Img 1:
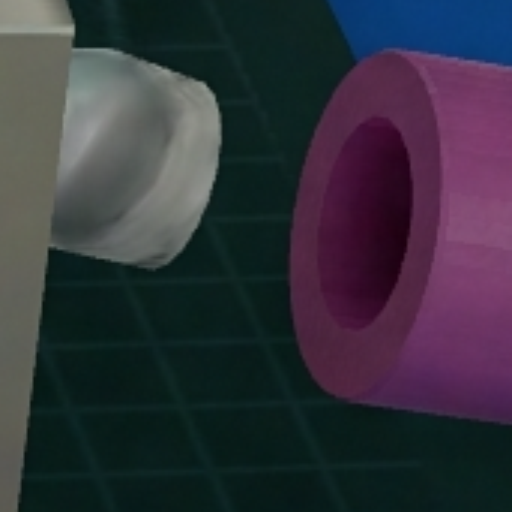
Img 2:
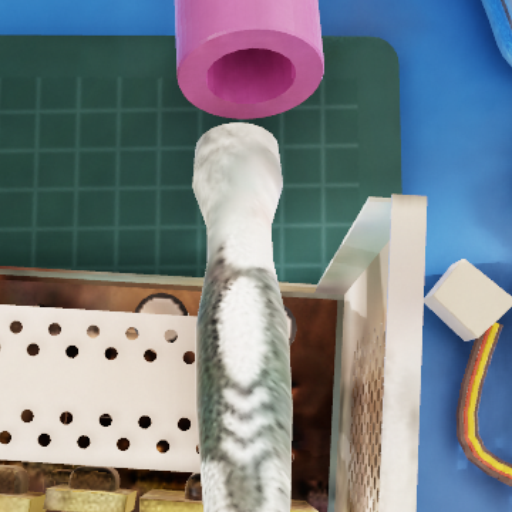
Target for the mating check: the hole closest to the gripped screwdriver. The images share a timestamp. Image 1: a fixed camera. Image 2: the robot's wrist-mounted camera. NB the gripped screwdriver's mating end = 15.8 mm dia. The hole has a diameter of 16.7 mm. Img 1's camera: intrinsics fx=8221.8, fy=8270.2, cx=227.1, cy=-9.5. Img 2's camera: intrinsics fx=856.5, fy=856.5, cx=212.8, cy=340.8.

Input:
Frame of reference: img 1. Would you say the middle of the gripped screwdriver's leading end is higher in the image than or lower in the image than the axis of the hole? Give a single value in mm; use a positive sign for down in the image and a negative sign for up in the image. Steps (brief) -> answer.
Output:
Leading end at [179, 177], hole at [364, 224]
Gap along the axis ≈ 14.7 mm
Pushed straight in, it lands at [350, 203]
Its miss has a component of 18.8 px up in the image
Scale that way ≈ 12.98 px/mm
Offset = 18.8 / 12.98 = 1.4 mm
=> -1.4
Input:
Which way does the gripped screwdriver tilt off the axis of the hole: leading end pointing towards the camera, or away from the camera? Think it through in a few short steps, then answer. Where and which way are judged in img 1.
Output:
If it were straight, the gripped screwdriver would be seen about 67° from end-on
It's seen about 65° from end-on
Its tail end leans 67 - 65 = 2° towards the camera, so its leading end points away from the camera
=> away
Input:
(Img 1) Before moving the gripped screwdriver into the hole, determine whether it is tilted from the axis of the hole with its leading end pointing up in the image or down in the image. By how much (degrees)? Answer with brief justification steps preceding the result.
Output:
Leading end at [179, 177]
10 mm back along its center line: [65, 144]
If it were straight, that would be at [60, 159]
The difference has a component of 16.0 px up in the image
At about 13.16 px/mm, that's 16.0 / 13.16 = 1.2 mm
Its tail end leans asin(1.2 / 10) = 7° that way, so its leading end points down in the image
=> 7° down
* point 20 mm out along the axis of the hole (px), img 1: [128, 189]
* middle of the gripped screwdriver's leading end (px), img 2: [236, 147]
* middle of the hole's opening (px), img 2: [250, 77]
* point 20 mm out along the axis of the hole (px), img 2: [257, 172]
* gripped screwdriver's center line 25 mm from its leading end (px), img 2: [239, 266]
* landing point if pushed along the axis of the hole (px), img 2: [232, 79]
